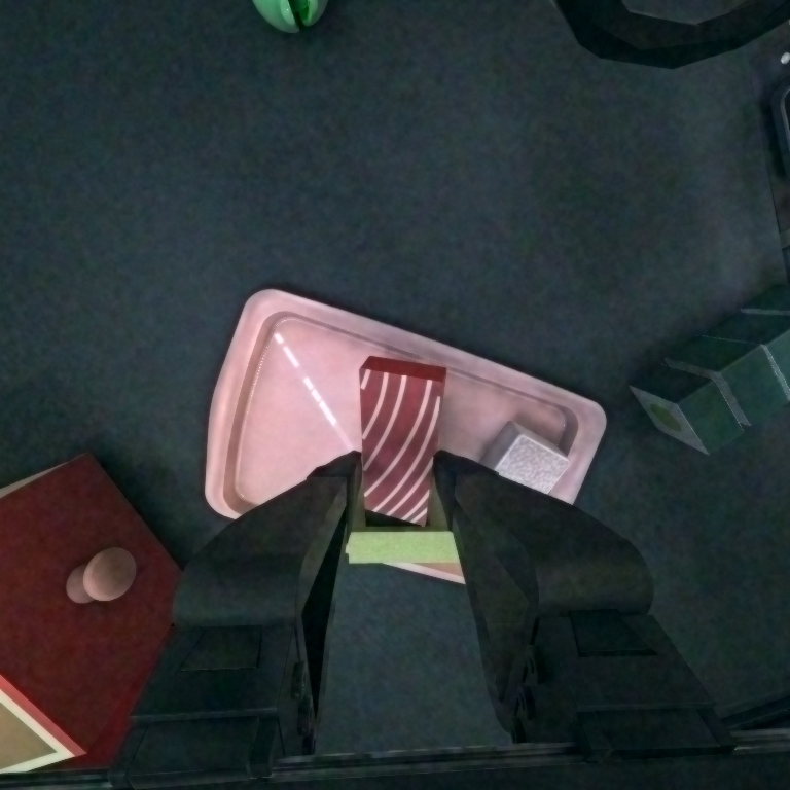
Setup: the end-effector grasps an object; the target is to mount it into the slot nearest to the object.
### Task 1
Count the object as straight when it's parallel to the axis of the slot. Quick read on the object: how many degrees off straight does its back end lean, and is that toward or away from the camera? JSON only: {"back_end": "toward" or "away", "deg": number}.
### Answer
{"back_end": "toward", "deg": 17.4}
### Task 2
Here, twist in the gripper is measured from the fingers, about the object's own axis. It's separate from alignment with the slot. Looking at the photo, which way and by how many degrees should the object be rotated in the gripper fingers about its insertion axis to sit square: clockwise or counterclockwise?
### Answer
counterclockwise, 18.3°
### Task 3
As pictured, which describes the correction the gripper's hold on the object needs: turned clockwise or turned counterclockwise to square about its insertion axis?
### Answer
It needs to be turned counterclockwise.
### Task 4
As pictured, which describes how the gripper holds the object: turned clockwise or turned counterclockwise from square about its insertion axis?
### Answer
It's held turned clockwise from square.
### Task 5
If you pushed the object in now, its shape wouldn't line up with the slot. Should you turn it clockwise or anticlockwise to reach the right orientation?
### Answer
Turn it anticlockwise.
